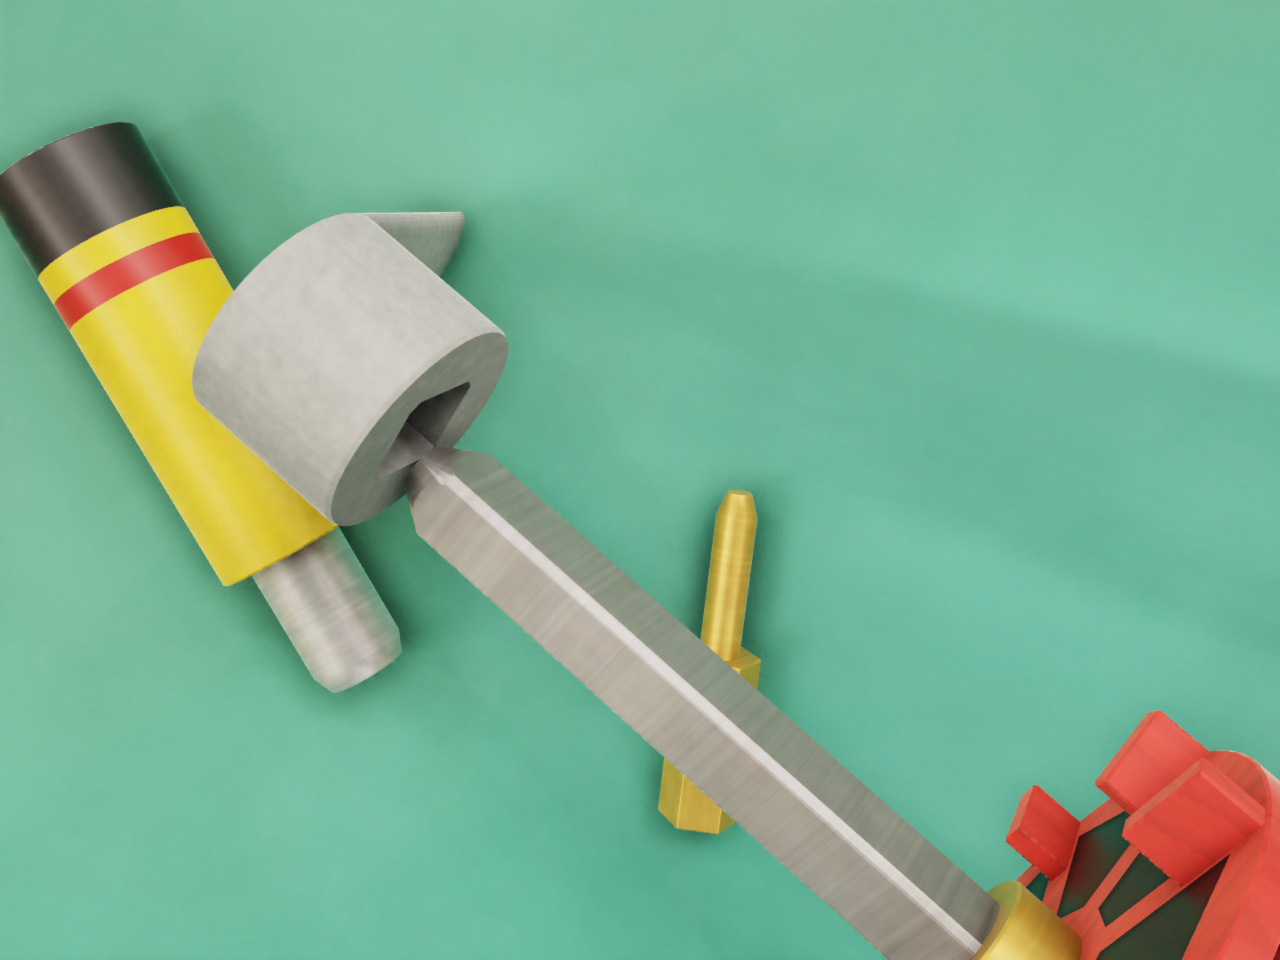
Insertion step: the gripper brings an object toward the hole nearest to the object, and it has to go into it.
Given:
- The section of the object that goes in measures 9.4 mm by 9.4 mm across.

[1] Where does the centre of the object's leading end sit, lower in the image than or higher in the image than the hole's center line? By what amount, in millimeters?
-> 2.9 mm lower
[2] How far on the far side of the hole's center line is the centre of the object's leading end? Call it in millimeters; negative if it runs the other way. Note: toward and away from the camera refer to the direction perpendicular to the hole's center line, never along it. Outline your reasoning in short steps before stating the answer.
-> Leading end at (423, 466), hole at (422, 430)
Gap along the axis ≈ 0.5 mm
Pushed straight in, it lands at (420, 463)
Its miss has a component of 20.2 px away from the camera
Scale that way ≈ 2.62 px/mm
Offset = 20.2 / 2.62 = 7.7 mm
=> 7.7
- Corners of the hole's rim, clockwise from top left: (414, 404), (475, 378), (429, 454), (369, 484)
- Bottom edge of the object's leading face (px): (399, 492)
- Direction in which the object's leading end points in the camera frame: [-0.75, -0.65, 0.15]
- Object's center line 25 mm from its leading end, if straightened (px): (589, 613)
